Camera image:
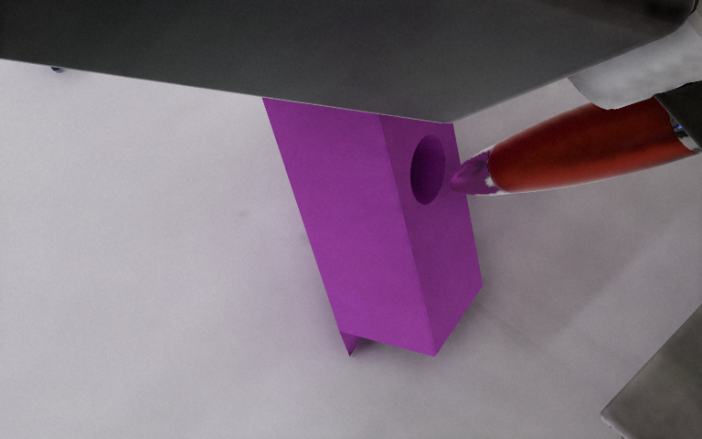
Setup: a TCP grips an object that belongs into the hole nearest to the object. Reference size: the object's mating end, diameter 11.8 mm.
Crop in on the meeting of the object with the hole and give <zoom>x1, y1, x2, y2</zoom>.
<zoom>342, 50, 702, 410</zoom>
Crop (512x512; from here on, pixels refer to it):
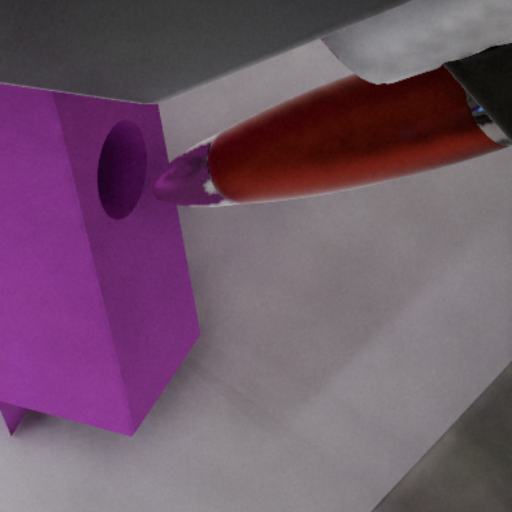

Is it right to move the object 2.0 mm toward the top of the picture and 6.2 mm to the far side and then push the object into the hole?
No. That move goes the wrong way. Tilt the object's rear end 15° toward the bottom of the picture and 23° to the far side, pivoting on its leading end. Shift the object 2.0 mm toward the top of the picture and 6.2 mm to the near side. Then push it straight in.
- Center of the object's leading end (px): (159, 188)
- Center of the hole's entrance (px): (123, 170)
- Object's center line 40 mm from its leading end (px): (391, 122)
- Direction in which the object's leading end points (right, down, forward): [-0.55, 0.15, 0.82]
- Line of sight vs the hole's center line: 61°
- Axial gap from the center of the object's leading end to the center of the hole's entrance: 2.9 mm
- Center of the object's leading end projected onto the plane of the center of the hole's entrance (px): (141, 186)
